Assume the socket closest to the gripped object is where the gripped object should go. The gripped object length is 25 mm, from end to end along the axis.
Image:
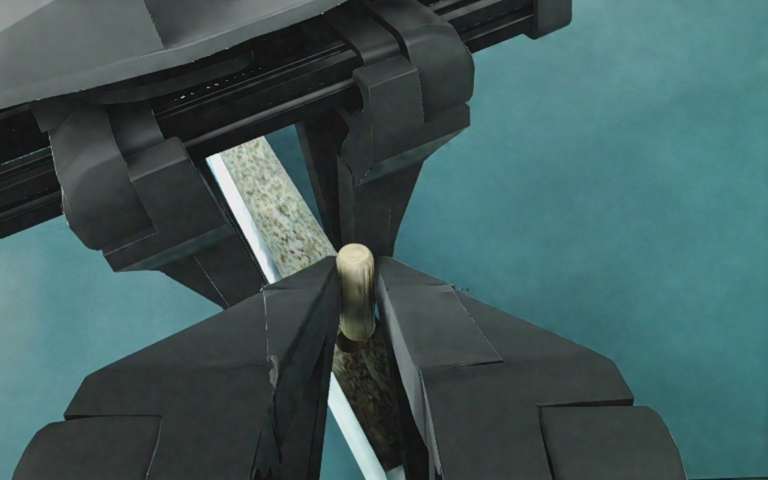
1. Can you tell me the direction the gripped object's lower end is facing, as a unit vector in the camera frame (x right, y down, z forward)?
[0.01, 0.77, 0.64]
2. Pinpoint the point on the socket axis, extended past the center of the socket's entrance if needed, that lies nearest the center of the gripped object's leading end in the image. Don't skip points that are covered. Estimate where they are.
[351, 334]
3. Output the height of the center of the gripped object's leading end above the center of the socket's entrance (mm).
1.4 mm
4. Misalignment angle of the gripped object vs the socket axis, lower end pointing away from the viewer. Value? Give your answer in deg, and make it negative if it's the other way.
-2
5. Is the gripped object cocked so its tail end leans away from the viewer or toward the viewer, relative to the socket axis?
Away
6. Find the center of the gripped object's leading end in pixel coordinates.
[358, 332]
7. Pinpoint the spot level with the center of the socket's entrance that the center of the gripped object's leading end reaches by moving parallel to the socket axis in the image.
[359, 335]
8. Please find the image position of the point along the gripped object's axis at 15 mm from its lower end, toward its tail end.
[356, 285]
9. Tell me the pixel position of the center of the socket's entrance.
[352, 338]
